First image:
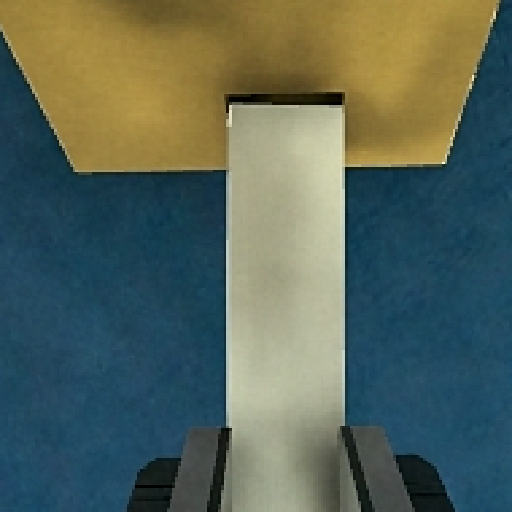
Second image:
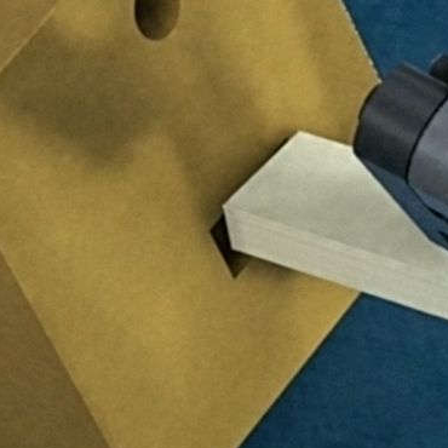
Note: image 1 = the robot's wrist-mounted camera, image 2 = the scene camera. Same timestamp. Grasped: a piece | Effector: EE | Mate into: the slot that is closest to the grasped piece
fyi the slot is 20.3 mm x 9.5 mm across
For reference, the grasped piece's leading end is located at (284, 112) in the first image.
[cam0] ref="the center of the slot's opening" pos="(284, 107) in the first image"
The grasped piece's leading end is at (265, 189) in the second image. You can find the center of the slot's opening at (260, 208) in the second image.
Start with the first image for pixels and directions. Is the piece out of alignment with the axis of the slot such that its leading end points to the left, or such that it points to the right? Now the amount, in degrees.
1° right
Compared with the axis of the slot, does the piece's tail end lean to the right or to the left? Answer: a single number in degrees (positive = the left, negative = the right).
1
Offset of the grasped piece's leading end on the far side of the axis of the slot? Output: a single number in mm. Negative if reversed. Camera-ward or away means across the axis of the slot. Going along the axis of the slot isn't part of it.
-4.0
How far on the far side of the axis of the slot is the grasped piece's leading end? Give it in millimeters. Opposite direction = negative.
-4.0
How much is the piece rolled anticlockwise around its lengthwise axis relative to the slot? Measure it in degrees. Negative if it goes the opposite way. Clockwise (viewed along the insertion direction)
-7
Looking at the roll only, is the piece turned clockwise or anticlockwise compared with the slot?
Clockwise
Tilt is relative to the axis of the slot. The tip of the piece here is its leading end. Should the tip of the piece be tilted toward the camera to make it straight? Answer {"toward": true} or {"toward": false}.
{"toward": false}
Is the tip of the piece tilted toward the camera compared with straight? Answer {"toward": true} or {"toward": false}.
{"toward": true}
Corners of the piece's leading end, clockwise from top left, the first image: (230, 103), (343, 106), (335, 119), (227, 117)
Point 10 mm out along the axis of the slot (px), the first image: (284, 160)
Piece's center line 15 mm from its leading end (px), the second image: (351, 216)
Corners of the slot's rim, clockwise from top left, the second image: (286, 137), (311, 186), (234, 280), (208, 230)
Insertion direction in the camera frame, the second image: [-0.76, -0.07, 0.65]
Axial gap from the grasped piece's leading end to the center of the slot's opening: 3.0 mm
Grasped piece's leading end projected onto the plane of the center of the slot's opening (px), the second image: (250, 187)
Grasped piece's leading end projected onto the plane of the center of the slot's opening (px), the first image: (284, 95)
